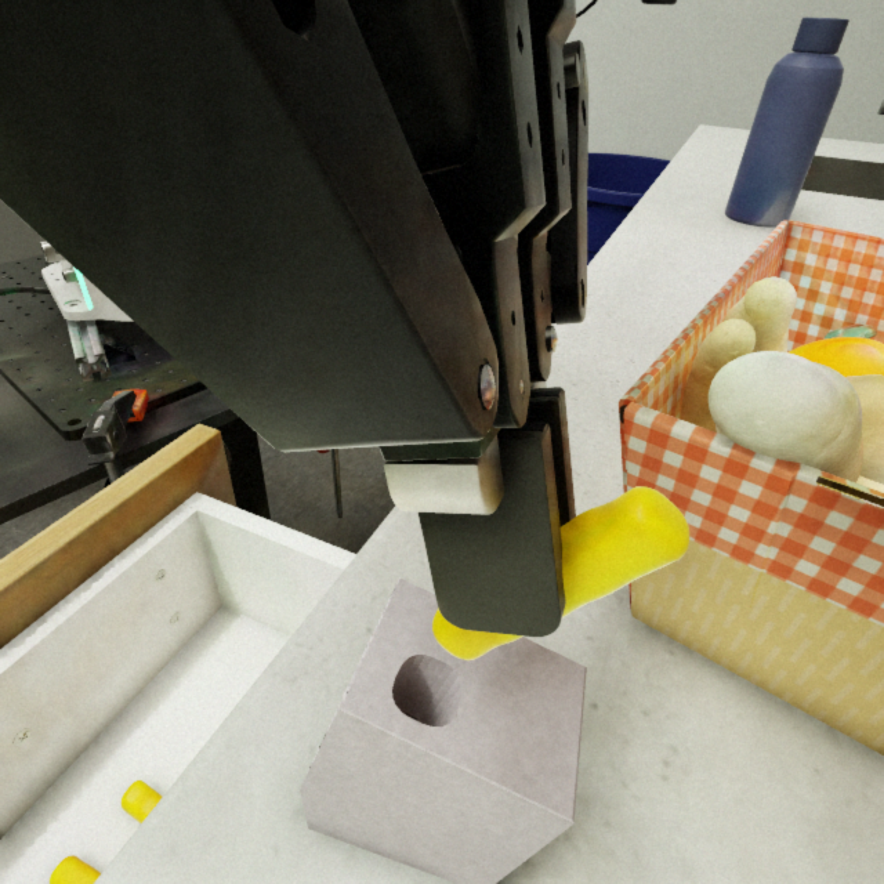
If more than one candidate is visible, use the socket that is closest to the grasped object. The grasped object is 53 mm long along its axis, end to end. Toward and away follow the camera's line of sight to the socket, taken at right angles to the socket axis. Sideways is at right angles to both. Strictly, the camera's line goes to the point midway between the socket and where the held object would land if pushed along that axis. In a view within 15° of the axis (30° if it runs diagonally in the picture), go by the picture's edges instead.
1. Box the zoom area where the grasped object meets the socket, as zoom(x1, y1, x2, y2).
zoom(270, 360, 690, 780)
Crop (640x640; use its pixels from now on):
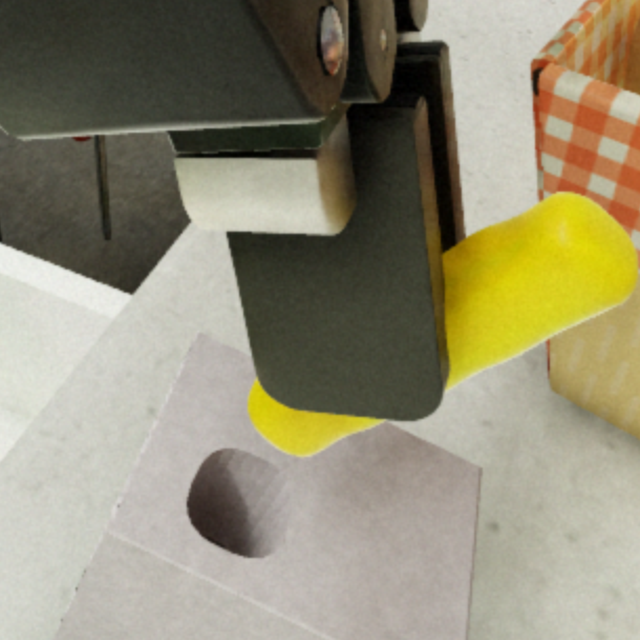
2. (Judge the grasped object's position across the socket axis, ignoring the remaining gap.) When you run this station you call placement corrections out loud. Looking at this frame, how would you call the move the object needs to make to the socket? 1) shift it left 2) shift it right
2
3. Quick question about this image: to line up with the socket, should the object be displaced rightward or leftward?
It should be displaced rightward.
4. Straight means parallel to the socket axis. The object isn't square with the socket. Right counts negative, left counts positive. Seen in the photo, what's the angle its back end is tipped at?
-21°
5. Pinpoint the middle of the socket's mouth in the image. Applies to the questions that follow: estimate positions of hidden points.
(242, 501)
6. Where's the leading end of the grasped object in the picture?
(277, 413)
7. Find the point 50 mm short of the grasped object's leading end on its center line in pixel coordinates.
(586, 246)
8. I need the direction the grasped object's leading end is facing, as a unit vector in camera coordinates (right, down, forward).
[-0.64, 0.53, 0.55]
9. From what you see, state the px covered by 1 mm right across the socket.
6.8
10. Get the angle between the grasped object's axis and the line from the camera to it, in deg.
47 degrees
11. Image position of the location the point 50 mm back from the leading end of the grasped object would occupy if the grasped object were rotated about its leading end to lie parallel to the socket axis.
(442, 147)
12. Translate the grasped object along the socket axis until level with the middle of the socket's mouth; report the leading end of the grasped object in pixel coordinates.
(226, 494)
